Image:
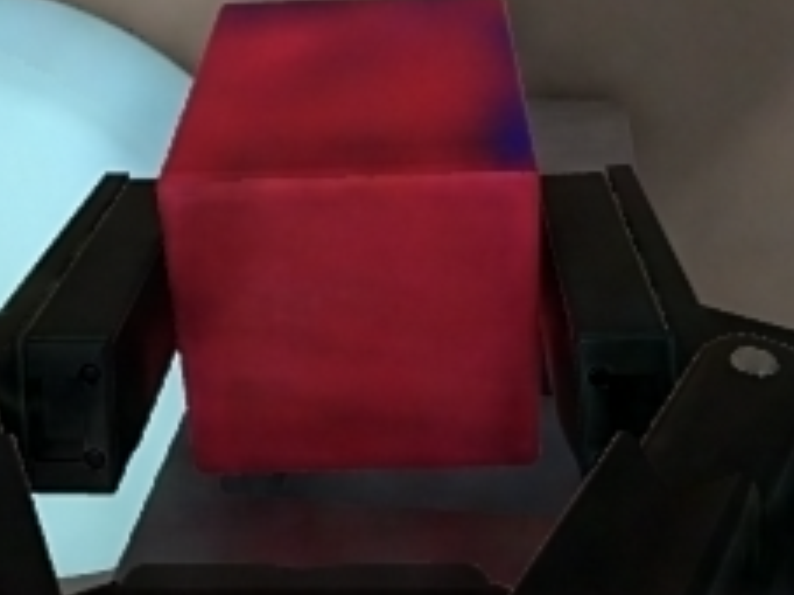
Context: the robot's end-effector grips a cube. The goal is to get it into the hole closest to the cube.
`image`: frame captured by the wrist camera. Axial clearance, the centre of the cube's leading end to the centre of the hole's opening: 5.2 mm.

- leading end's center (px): (371, 338)
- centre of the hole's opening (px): (421, 365)
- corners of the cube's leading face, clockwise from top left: (244, 239), (507, 230), (541, 472), (193, 481)
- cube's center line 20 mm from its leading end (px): (365, 236)
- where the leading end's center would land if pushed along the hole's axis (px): (373, 365)
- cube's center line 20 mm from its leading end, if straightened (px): (364, 229)

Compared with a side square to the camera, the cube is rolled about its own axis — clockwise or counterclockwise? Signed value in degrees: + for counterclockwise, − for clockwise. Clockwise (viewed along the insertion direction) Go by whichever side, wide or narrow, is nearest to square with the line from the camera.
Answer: -4

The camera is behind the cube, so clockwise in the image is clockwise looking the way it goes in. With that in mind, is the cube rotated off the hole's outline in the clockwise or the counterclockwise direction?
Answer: It's rotated off in the counterclockwise direction.

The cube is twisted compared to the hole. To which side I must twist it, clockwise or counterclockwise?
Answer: Clockwise

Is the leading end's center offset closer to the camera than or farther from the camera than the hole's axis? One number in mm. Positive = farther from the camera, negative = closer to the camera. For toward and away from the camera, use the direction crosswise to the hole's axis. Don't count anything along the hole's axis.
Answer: +0.8

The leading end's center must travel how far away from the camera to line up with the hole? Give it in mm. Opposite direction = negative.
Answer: -0.8

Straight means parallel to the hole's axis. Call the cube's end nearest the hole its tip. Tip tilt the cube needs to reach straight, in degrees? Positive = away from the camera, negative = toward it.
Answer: -5°
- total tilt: 5 deg
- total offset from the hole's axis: 7.8 mm
